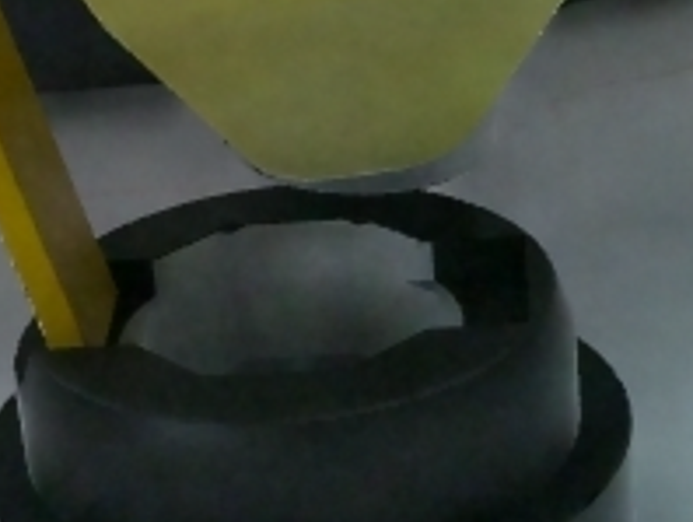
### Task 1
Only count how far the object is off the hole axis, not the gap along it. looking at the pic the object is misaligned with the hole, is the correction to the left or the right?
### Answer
to the left

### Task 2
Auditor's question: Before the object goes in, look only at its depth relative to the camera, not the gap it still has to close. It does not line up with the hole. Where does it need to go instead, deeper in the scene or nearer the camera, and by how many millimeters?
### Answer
Nearer the camera, 15.8 mm

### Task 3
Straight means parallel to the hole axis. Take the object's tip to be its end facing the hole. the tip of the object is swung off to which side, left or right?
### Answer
left

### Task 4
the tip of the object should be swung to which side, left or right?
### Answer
right

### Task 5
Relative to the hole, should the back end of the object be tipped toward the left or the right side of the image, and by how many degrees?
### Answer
Toward the left side, 5 degrees
